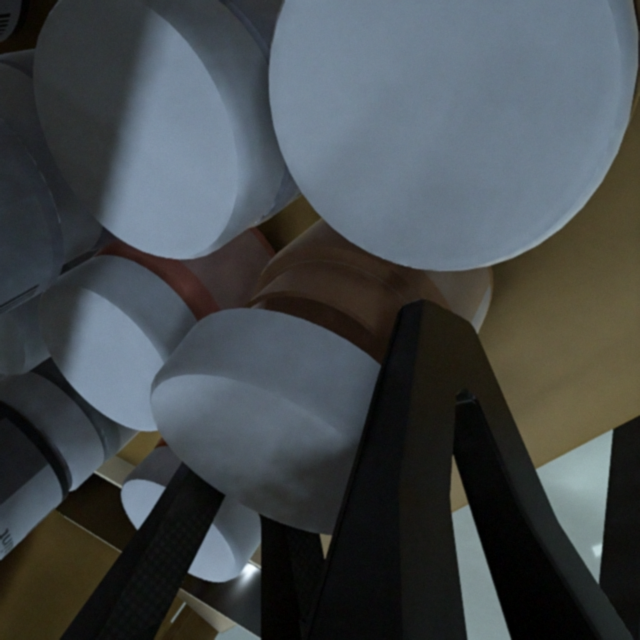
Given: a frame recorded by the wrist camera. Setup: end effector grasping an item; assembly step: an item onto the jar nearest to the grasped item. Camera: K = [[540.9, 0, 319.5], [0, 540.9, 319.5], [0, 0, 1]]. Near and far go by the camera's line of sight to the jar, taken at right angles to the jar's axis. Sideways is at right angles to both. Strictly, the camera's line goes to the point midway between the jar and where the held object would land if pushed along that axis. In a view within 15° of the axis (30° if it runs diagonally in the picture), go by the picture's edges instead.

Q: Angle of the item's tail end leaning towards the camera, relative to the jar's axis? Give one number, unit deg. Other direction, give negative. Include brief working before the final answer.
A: Leading end at (298, 400)
10 mm back along its center line: (275, 444)
If it were straight, that would be at (270, 436)
The difference has a component of 4.2 px farther from the camera
At about 3.35 px/mm, that's 4.2 / 3.35 = 1.3 mm
Its tail end leans asin(1.3 / 10) = 7° that way, so its leading end points closer to the camera
So: -7
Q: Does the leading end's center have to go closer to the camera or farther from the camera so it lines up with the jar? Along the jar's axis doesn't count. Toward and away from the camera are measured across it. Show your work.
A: Leading end at (298, 400), jar at (315, 382)
Gap along the axis ≈ 7.7 mm
Pushed straight on, it lands at (318, 375)
Its miss has a component of 7.1 px closer to the camera
Scale that way ≈ 3.42 px/mm
Offset = 7.1 / 3.42 = 2.1 mm
So: farther
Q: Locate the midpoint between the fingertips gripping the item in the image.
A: (333, 352)
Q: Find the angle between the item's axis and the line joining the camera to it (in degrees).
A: 59
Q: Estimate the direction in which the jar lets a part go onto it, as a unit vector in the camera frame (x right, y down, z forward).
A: [0.46, -0.51, 0.73]
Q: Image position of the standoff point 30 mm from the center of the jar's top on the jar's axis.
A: (226, 496)
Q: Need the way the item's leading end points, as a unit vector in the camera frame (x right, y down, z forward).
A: [0.38, -0.67, 0.64]
